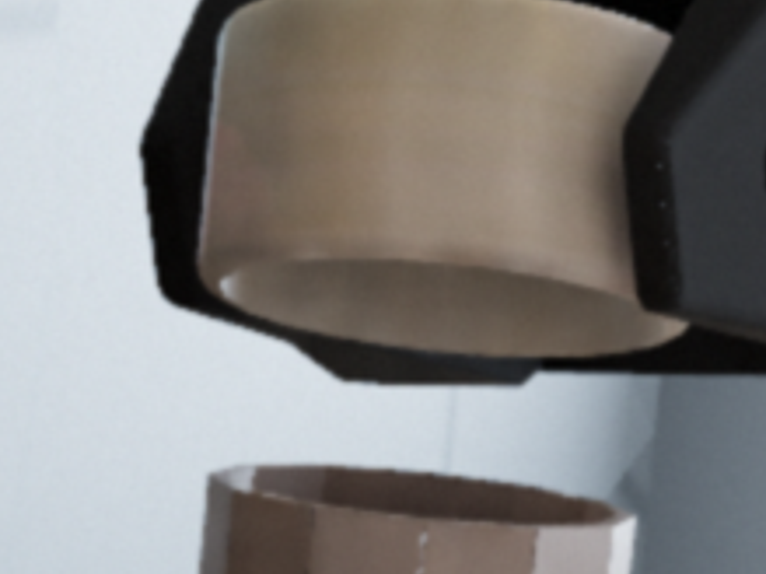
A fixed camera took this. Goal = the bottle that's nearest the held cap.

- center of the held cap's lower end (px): (443, 311)
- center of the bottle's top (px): (422, 493)
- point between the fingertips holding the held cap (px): (398, 221)
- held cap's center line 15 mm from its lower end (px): (461, 128)
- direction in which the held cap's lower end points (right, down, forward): [-0.09, 0.99, -0.14]
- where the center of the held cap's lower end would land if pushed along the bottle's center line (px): (426, 493)
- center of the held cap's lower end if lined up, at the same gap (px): (439, 310)
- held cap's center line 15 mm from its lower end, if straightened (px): (461, 123)

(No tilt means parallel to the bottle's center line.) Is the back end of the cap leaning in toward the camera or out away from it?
away

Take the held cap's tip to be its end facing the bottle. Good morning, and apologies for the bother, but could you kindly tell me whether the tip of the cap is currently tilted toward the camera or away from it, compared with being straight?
Toward

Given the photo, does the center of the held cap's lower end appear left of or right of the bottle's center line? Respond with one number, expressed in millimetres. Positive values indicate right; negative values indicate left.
0

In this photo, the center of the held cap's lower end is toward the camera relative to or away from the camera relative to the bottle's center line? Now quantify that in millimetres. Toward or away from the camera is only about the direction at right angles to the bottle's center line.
Can't tell exactly from this view: probably between 2 mm toward and 9 mm away. I'd look again from closer, or from another side.
